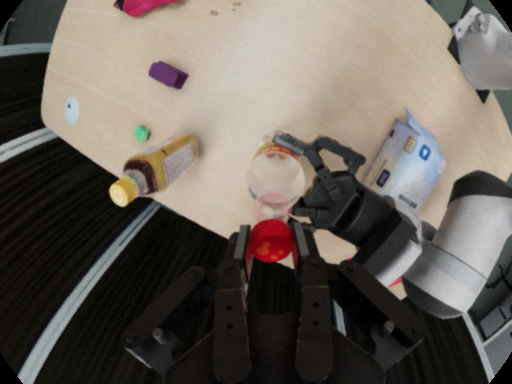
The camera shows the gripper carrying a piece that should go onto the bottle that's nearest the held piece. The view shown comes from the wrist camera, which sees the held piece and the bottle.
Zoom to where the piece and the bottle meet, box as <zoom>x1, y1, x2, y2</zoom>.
<zoom>220, 190, 320, 290</zoom>
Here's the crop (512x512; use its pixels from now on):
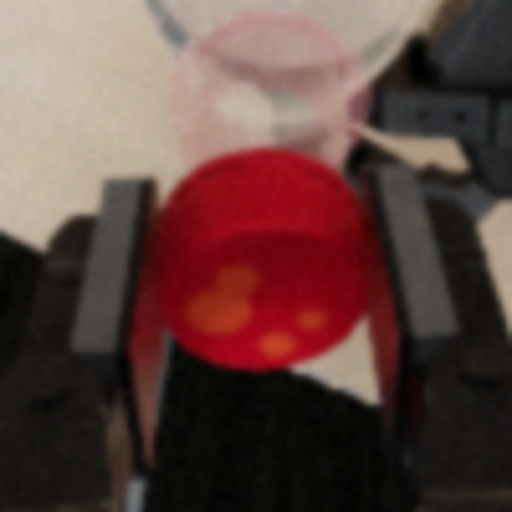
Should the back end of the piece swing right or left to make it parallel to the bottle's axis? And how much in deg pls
5 deg left
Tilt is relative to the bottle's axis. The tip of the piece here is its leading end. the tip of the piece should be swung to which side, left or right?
right
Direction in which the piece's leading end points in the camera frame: [0.02, -0.51, 0.86]
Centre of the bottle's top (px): (263, 152)
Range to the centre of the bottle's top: 16.0 cm
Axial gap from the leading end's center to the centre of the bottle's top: 11 mm
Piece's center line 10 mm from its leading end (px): (263, 276)
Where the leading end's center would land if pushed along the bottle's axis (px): (264, 183)
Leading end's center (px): (261, 227)
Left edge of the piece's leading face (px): (159, 225)
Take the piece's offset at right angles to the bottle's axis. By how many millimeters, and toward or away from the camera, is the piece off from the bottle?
6 mm away from the camera.
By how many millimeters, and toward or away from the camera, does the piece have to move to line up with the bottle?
6 mm toward the camera.
